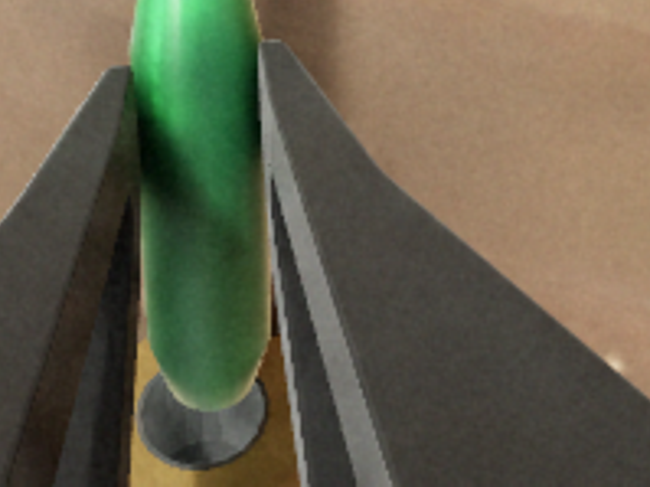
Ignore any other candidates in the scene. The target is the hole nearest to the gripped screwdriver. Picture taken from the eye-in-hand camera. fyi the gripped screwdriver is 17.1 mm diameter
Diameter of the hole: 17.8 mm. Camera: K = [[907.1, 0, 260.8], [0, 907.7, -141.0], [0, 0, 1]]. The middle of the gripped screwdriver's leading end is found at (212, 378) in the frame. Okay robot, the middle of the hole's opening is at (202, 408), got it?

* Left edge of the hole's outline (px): (140, 415)
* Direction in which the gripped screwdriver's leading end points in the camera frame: [0.02, 0.96, 0.28]
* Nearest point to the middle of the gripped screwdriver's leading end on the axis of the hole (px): (200, 364)
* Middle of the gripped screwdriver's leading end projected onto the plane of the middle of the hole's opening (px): (214, 422)

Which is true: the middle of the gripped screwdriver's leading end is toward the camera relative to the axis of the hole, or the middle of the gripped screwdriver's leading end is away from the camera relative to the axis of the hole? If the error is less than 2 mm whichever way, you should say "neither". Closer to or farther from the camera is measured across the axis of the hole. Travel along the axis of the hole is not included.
Toward

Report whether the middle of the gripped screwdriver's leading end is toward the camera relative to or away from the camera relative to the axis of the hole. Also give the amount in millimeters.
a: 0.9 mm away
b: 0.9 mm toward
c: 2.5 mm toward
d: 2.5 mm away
c

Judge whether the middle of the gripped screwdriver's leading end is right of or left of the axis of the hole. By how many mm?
Right, 1.5 mm

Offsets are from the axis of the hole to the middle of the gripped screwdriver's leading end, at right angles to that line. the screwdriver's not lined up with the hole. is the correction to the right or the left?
to the left

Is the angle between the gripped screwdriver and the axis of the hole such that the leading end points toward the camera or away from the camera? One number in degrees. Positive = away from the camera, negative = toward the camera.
0
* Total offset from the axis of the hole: 2.9 mm
